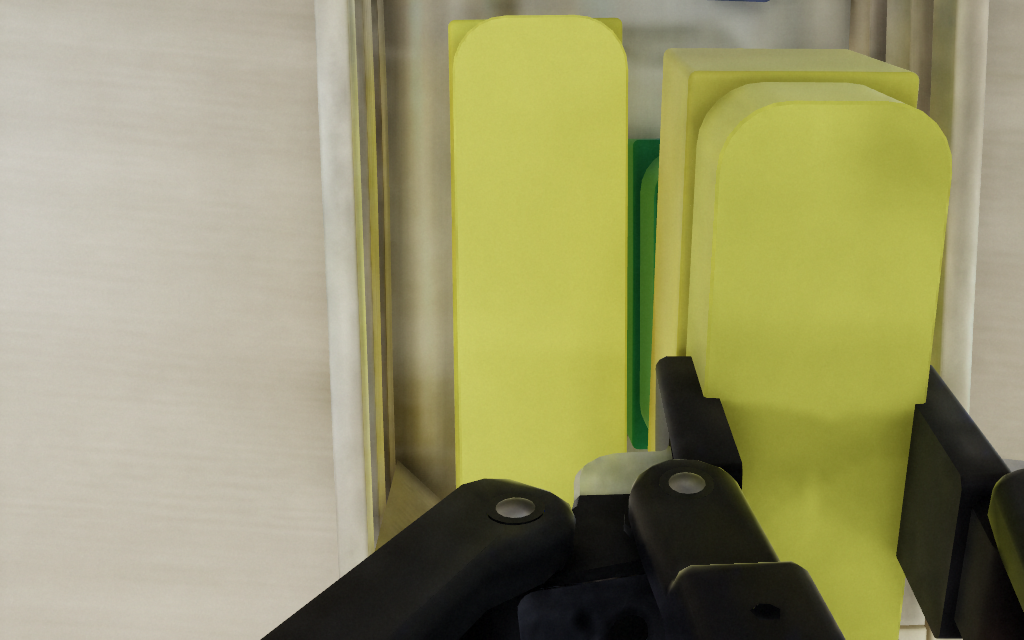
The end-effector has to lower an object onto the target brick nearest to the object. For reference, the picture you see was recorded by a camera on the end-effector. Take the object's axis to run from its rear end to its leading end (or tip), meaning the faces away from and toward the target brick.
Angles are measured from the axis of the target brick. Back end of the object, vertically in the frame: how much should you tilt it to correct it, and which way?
8°, up
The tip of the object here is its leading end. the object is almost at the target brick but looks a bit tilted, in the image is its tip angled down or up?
its tip is angled up.
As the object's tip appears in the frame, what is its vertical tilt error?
Tip tilted up
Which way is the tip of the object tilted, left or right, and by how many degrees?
Right, 3 degrees
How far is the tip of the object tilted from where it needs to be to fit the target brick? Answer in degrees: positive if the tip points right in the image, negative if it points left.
+3°
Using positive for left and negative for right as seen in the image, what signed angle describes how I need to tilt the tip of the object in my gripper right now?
3°
